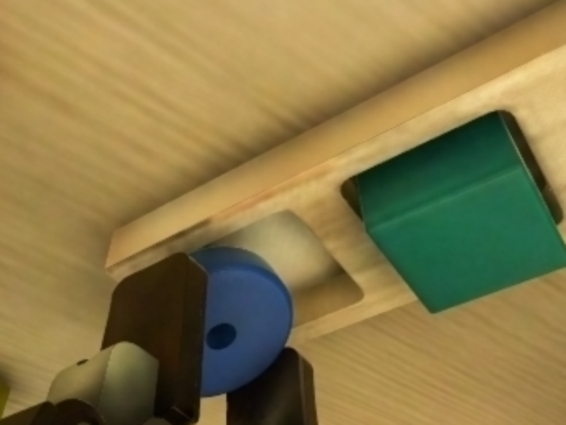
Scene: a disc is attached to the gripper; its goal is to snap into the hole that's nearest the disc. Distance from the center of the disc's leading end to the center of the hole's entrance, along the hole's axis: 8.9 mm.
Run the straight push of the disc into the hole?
No. Tilt the disc's rear end 21 degrees left and 16 degrees to the far side, pivoting on its leading end. Shift the disc 14 mm right. Then guide it straight in.
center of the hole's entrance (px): (264, 284)
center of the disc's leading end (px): (207, 310)
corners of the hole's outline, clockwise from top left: (155, 268), (288, 206), (369, 298), (245, 346)
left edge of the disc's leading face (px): (130, 326)
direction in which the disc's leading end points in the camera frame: [-0.35, -0.41, 0.84]
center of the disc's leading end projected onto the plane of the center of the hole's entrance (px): (209, 282)
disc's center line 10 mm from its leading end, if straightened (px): (204, 345)
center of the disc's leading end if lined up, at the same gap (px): (264, 312)
